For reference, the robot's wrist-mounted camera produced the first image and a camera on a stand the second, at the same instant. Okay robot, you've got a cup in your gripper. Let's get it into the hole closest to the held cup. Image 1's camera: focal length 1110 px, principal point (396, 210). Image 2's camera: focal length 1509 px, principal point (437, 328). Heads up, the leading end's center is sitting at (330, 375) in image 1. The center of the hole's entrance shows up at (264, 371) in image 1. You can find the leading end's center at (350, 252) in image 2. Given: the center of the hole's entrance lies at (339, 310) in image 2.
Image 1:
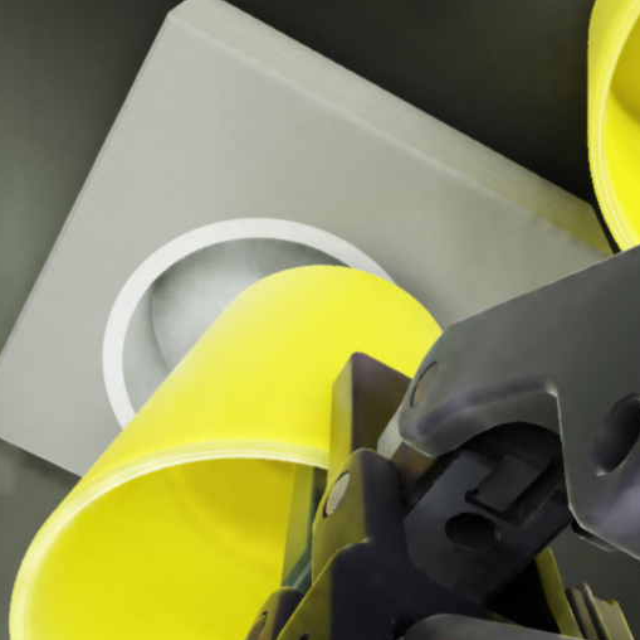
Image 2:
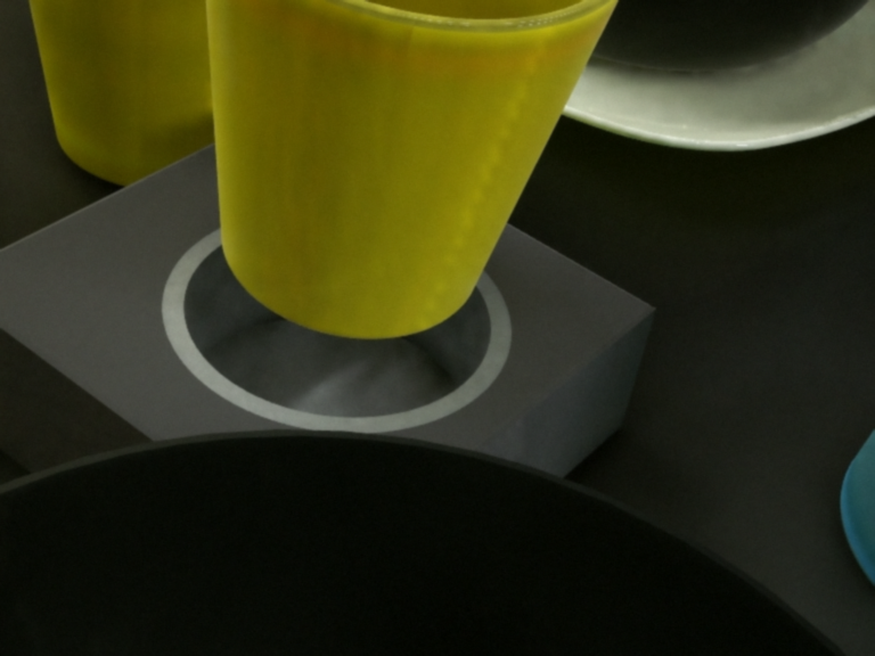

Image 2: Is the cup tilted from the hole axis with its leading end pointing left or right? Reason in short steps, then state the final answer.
Leading end at (350, 252)
50 mm back along its center line: (389, 57)
If it were straight, that would be at (375, 47)
The difference has a component of 15.1 px right
At about 5.23 px/mm, that's 15.1 / 5.23 = 2.9 mm
Its rear end leans asin(2.9 / 50) = 3° that way, so its leading end points left
Answer: left

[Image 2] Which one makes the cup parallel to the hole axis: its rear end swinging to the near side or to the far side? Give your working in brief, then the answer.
If it were straight, the cup would be seen about 53° from end-on
It's seen about 50° from end-on
Its rear end leans 53 - 50 = 3° to the near side, so its leading end points to the far side
Answer: far side

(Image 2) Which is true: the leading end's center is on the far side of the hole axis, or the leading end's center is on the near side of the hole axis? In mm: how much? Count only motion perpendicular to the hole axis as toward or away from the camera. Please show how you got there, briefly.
Image 2: leading end at (350, 252), hole at (339, 310)
Image 1: leading end at (330, 375), hole at (264, 371)
Let g be the gap along the axis, d the offset away from image 2's camera, and s the offset to the right in image 2
s ≈ 0.8 mm
In image 2 it looks 12.5 mm out along the axis: 0.77 g + 0.64 d = 12.5
In image 1 it looks 13.9 mm across the axis (right is positive): 0.91 d + 0.41 s = 13.9
Solving: g = 3.8 mm, d = 14.9 mm
Answer: far side, 14.9 mm
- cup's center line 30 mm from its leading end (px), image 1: (311, 456)
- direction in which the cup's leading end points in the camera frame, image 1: [0.07, -0.38, 0.92]
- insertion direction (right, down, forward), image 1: [0.02, -0.32, 0.95]
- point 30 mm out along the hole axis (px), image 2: (353, 192)
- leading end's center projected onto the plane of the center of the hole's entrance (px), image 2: (348, 267)
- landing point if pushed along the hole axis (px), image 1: (331, 367)
